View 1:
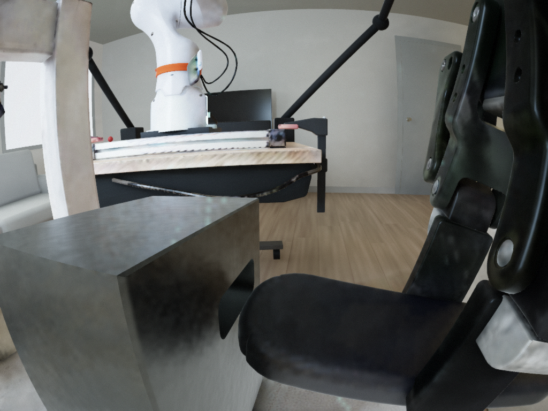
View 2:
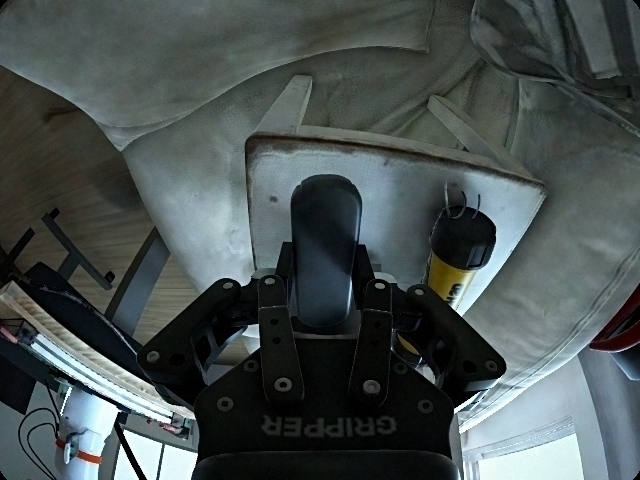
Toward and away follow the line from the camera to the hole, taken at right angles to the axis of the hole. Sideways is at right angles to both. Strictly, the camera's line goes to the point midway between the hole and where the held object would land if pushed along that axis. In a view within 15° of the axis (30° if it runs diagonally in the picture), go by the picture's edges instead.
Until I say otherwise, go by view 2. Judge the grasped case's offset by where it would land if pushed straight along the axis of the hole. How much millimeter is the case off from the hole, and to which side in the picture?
8.1 mm to the right
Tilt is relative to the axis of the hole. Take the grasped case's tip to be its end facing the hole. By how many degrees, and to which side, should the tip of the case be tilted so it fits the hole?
7° to the right
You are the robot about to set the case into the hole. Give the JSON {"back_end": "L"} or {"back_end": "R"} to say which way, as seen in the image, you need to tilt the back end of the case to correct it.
{"back_end": "L"}
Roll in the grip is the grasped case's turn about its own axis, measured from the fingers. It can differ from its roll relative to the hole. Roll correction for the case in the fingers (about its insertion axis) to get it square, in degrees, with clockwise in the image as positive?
7°
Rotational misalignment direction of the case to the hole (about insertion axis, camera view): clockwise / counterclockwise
counterclockwise
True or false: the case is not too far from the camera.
True
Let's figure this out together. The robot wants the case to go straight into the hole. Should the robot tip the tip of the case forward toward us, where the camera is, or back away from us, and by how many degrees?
Back away from us, 7 degrees.
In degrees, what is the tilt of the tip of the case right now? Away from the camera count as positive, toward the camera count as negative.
-7°
